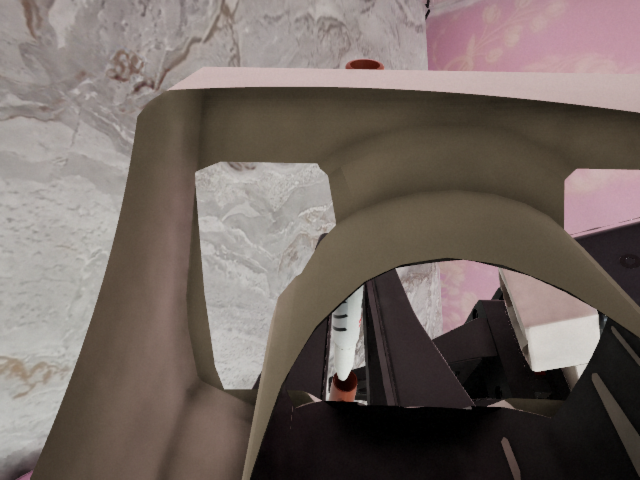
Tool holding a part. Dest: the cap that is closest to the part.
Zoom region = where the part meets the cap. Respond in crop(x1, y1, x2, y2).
crop(300, 330, 400, 430)
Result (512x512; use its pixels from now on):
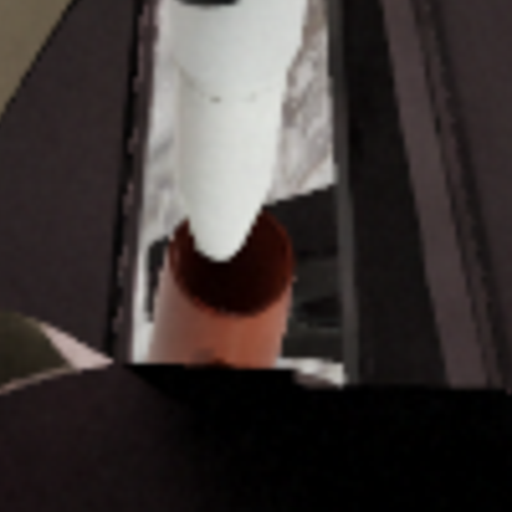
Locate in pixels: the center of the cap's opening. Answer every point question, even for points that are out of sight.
(231, 257)
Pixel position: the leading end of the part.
(216, 254)
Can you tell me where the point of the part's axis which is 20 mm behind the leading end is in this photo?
(226, 119)
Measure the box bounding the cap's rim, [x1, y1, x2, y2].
[176, 205, 285, 310]
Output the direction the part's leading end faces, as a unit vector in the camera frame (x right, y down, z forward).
[0.00, 0.74, 0.67]
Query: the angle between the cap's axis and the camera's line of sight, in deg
24.1
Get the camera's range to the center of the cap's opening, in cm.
19.4 cm
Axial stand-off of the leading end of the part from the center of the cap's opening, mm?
4.9 mm
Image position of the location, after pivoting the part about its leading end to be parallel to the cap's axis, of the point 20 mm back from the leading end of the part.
(237, 144)
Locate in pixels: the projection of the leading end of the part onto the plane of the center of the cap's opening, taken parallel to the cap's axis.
(212, 278)
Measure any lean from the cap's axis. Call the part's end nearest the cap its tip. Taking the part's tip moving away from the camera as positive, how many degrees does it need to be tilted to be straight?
5.4°
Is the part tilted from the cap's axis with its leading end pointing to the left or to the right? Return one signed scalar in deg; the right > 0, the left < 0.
3.5
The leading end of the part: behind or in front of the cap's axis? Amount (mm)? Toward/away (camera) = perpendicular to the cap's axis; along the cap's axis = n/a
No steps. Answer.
2.2 mm in front
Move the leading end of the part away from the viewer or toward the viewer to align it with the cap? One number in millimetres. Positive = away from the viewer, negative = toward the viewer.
2.2
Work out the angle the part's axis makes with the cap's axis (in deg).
6.4
